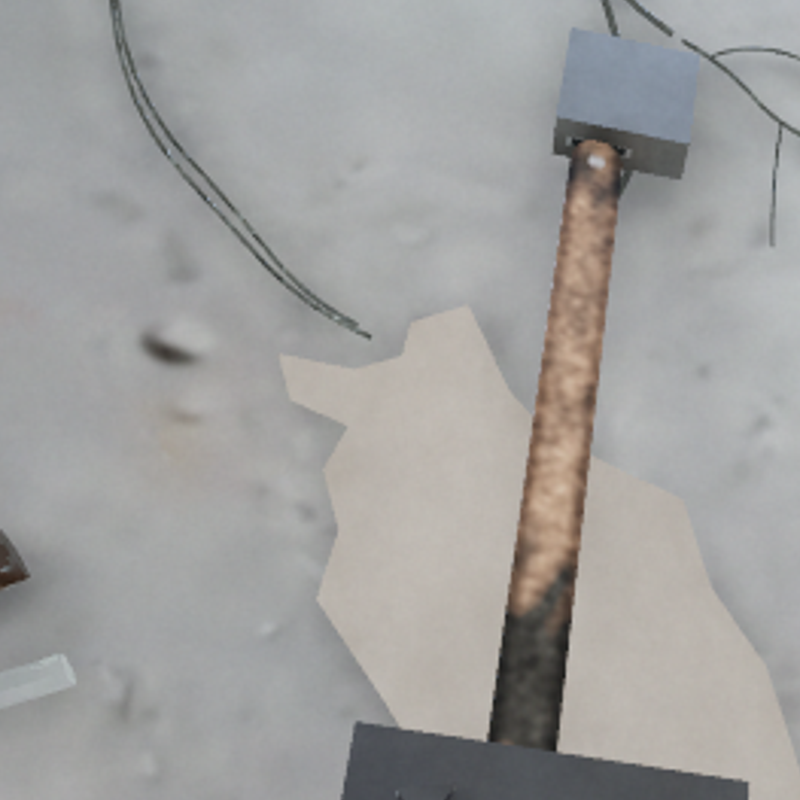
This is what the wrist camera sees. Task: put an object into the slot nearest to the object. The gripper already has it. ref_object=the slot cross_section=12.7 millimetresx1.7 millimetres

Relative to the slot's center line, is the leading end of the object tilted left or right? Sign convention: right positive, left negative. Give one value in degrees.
-1
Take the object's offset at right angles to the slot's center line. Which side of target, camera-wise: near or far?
Near.
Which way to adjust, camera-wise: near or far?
Far.
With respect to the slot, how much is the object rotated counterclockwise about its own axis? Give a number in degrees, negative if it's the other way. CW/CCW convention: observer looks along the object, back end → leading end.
-2
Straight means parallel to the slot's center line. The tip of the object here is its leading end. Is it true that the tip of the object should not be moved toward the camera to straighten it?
No
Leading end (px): (598, 144)
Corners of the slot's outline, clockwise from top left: (572, 138), (625, 149), (624, 155), (571, 144)
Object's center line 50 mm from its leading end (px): (580, 289)
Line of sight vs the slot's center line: 39°
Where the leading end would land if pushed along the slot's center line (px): (599, 140)
